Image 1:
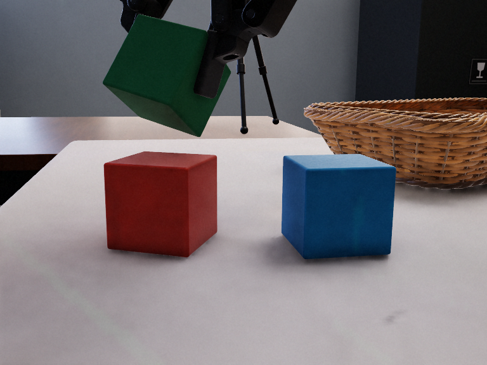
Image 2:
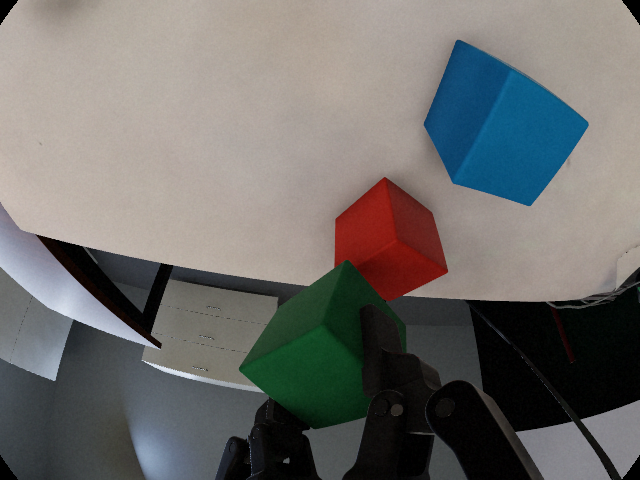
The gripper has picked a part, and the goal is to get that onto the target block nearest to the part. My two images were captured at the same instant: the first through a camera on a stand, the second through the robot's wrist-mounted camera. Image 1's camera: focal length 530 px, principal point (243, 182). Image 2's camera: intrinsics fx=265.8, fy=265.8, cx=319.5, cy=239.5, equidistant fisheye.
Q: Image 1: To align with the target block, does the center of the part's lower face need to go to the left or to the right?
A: Right

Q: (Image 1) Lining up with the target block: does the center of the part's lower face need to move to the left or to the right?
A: Right

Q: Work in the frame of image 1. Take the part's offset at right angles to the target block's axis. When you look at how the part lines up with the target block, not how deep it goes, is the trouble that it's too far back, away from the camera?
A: Yes

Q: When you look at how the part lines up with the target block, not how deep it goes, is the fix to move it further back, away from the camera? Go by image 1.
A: No

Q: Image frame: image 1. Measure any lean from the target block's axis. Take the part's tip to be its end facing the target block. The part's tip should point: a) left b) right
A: b

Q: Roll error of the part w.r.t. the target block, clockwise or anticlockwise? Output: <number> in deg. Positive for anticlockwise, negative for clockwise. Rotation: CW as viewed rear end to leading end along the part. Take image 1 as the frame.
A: -7.2

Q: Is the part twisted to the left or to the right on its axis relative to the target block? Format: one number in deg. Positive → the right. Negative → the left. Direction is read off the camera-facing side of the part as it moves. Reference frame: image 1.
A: -7.2

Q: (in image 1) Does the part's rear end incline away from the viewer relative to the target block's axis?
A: Yes

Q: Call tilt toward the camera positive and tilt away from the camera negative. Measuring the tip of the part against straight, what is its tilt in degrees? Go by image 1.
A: +18.6°

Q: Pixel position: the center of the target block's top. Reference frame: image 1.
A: (163, 158)

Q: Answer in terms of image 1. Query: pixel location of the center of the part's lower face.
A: (152, 111)

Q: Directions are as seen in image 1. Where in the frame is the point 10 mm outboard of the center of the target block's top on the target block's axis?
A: (162, 141)

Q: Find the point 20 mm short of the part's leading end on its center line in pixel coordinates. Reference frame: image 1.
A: (166, 83)

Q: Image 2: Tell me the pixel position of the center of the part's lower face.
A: (341, 316)

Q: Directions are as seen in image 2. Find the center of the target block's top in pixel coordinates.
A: (392, 277)

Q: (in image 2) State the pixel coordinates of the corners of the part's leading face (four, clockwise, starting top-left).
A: (278, 305), (347, 257), (407, 325), (335, 360)

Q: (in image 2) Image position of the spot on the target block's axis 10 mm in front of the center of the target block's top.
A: (394, 292)

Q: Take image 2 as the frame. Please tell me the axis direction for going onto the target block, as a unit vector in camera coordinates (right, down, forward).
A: [0.05, -0.79, 0.62]

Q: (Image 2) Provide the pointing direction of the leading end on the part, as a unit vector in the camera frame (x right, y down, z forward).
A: [0.24, -0.35, 0.90]

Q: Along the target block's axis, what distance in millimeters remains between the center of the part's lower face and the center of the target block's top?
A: 25 mm

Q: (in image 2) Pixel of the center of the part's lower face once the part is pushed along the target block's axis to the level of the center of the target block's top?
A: (341, 276)

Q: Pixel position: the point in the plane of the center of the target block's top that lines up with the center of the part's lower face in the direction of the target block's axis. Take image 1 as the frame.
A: (153, 151)
